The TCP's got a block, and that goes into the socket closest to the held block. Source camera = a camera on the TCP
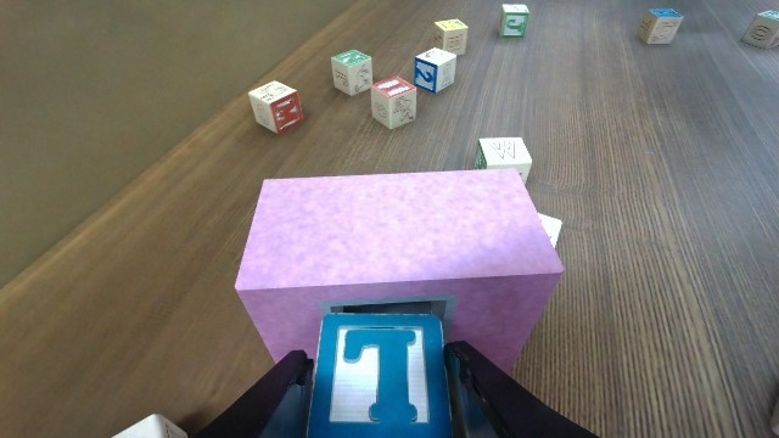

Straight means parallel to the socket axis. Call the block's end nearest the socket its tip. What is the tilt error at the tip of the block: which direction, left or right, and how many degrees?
Right, 3.1°
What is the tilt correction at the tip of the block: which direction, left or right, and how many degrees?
Left, 3.1°
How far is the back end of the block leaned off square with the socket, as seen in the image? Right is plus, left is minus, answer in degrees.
-3.1°
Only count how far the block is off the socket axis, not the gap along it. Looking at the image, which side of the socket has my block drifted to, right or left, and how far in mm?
Left, 3 mm
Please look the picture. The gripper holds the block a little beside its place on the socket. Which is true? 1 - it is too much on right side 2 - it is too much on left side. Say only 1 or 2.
2
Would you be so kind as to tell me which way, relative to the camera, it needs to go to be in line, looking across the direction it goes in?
Away from the camera
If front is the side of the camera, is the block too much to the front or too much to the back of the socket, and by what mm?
Too much to the front, 2 mm.
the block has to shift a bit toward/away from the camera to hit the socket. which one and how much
away, 2 mm
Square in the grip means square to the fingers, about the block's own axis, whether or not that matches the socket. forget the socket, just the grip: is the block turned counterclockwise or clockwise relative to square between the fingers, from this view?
clockwise
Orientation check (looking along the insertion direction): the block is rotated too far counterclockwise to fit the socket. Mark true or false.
False
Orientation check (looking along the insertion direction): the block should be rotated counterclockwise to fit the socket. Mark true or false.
True
